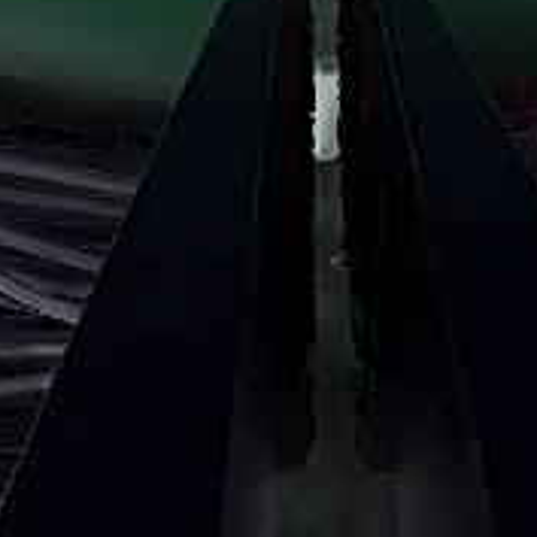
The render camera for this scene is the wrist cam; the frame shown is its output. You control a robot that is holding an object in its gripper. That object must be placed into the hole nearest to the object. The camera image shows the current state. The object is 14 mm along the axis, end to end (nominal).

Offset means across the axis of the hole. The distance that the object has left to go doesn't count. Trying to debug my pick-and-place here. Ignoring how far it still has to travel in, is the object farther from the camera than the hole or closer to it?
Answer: Farther
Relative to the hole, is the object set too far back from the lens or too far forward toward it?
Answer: Too far back from the lens, 8.8 mm.
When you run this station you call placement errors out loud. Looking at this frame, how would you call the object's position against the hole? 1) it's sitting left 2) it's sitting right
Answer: 1
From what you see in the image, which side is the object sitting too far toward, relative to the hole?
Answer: The left
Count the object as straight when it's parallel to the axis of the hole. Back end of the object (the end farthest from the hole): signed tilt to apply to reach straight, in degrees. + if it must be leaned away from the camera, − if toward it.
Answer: -6.1°
